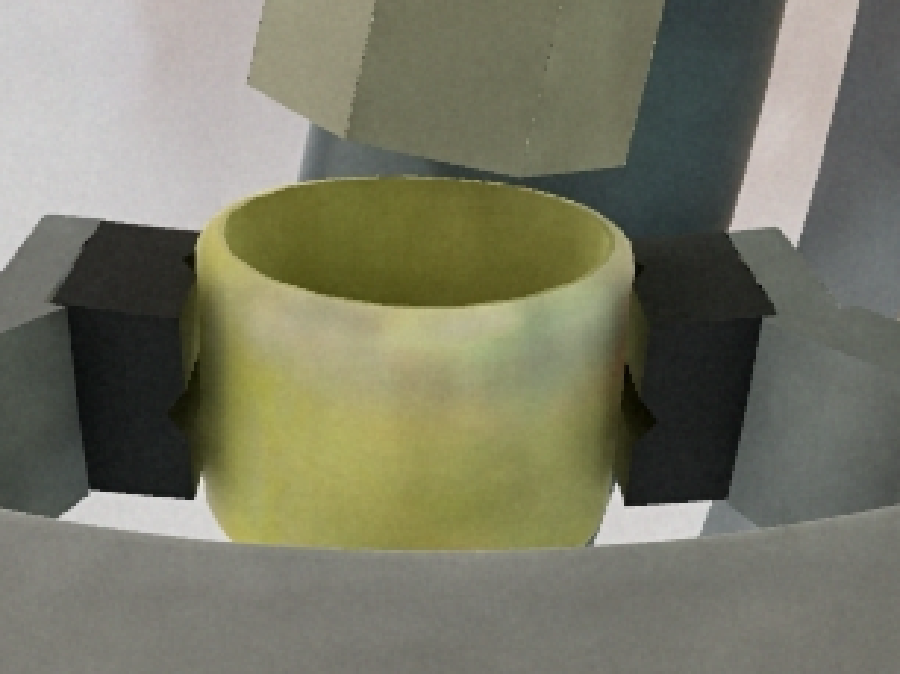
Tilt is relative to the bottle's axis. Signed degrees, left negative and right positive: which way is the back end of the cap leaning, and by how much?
+10°
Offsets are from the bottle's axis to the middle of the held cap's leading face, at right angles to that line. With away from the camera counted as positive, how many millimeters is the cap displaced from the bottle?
3.7 mm
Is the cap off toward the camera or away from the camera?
away from the camera
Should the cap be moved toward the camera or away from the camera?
toward the camera
